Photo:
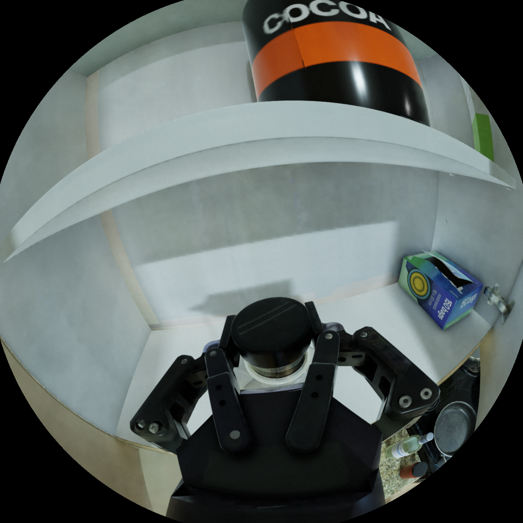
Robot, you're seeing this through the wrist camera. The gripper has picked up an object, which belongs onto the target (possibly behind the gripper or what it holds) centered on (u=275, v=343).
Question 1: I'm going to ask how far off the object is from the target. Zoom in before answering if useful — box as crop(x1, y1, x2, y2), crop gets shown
crop(210, 260, 330, 380)
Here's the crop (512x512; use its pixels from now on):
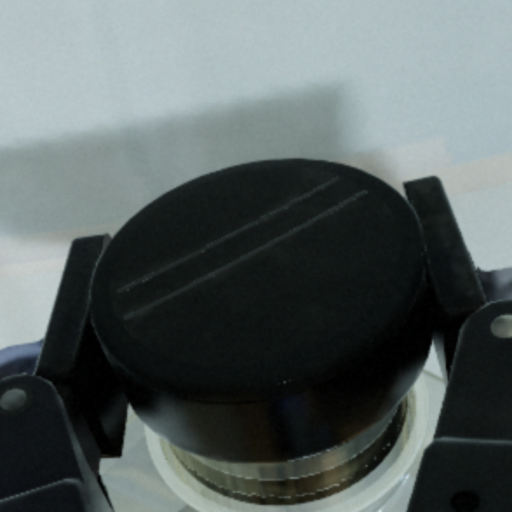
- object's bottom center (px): (274, 335)
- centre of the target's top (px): (277, 357)
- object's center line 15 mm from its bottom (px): (257, 274)
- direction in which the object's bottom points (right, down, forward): [0.22, 0.90, 0.38]
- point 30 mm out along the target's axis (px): (258, 240)
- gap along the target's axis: 9.2 mm
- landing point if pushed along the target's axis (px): (279, 367)
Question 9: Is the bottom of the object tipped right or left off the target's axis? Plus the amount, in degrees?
right, 4°
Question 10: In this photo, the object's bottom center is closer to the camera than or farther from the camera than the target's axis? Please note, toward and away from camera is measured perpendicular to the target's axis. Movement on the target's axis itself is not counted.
closer
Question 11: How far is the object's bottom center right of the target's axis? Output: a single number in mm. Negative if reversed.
0.0
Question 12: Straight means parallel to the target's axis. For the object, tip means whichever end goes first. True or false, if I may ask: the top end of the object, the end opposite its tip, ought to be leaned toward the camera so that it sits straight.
True
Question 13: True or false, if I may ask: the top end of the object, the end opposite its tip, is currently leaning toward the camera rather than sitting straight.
False
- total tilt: 5°
